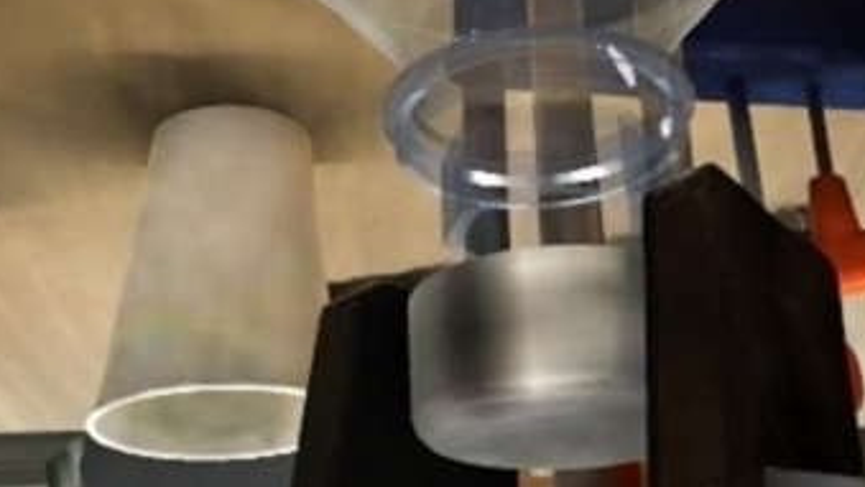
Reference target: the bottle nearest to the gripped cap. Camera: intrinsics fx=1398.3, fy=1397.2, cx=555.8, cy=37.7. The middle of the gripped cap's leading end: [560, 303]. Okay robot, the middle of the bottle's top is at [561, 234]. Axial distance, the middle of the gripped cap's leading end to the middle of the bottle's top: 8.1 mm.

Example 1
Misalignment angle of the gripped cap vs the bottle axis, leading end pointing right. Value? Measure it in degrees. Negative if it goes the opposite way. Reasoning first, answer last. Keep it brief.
Leading end at [560, 303]
10 mm back along its center line: [567, 417]
If it were straight, that would be at [568, 417]
The difference has a component of 1.6 px left
At about 11.99 px/mm, that's 1.6 / 11.99 = 0.1 mm
Its back end leans asin(0.1 / 10) = 1° that way, so its leading end points right
Answer: 1
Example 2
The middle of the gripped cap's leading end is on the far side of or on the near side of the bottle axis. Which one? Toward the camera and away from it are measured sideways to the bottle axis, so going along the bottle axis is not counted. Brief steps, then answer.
Leading end at [560, 303], bottle at [561, 234]
Gap along the axis ≈ 8.1 mm
Pushed straight on, it lands at [554, 217]
Its miss has a component of 17.6 px to the near side
Scale that way ≈ 4.38 px/mm
Offset = 17.6 / 4.38 = 4.0 mm
Answer: near side
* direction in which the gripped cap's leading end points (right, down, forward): [-0.05, -0.86, 0.50]
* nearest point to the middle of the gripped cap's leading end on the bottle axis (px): [567, 318]
